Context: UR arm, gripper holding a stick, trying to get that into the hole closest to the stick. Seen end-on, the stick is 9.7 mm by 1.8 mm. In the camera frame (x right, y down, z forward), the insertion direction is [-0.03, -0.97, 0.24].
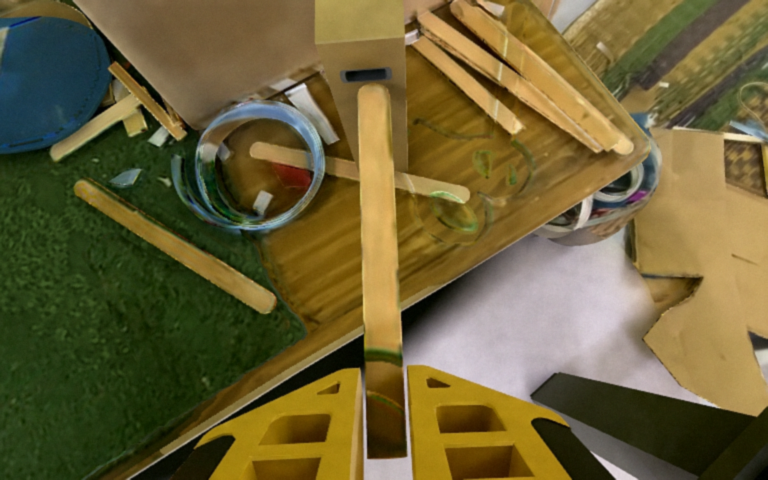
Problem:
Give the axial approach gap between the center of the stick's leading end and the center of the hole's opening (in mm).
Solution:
3.5 mm
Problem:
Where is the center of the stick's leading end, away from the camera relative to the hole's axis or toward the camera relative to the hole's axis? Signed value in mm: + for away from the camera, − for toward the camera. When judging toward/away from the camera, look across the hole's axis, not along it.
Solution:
-0.5
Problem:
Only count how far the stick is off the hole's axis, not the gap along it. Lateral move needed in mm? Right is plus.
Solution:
-2.1 mm
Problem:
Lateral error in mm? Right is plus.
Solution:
2.1 mm
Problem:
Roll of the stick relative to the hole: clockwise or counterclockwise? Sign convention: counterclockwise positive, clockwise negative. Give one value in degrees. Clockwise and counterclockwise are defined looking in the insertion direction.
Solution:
-7
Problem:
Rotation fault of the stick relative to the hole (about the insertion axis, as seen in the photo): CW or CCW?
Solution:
CW
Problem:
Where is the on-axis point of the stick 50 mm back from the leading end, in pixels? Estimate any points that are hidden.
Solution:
[379, 246]
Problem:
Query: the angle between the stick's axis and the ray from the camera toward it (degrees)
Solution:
54°
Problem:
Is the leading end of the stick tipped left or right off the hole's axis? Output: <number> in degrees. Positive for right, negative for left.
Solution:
0
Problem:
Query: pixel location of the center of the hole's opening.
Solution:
[366, 75]
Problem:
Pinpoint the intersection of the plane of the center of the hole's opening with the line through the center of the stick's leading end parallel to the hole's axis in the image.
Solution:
[373, 73]
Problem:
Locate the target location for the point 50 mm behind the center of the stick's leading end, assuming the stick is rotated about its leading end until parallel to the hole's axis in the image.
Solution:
[378, 246]
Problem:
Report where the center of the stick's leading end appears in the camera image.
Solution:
[373, 84]
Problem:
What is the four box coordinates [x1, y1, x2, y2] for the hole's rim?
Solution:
[344, 68, 387, 81]
